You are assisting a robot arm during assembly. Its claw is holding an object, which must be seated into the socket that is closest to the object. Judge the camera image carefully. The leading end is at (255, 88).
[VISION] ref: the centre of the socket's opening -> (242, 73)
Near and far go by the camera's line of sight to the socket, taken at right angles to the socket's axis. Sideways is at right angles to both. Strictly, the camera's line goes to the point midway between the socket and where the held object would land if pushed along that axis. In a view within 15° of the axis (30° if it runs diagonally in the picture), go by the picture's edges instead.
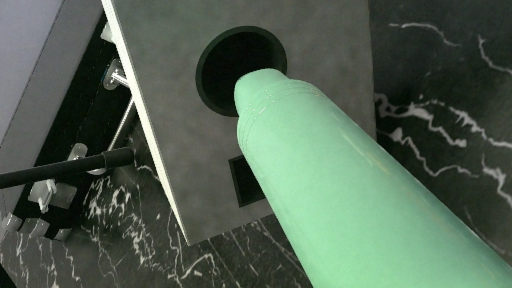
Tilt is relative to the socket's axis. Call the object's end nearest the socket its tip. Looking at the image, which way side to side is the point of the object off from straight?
Right
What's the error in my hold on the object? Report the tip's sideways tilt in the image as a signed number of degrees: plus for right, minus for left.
2°
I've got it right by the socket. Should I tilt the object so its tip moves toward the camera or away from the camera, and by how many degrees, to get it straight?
Tip toward the camera, 7°
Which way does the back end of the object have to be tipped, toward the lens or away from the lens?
Away from the lens
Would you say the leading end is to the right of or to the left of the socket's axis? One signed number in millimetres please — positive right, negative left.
-0.2
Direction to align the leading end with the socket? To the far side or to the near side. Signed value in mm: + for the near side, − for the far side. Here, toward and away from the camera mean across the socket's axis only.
-1.6
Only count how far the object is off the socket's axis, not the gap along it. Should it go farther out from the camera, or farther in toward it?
Farther out from the camera, 1.6 mm.
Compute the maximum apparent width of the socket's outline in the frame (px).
86
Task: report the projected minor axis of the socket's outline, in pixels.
74
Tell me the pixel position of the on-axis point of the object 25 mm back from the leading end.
(275, 113)
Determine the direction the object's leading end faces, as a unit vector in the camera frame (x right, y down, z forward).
[-0.26, -0.42, 0.87]
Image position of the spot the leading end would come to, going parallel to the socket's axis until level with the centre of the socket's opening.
(239, 70)
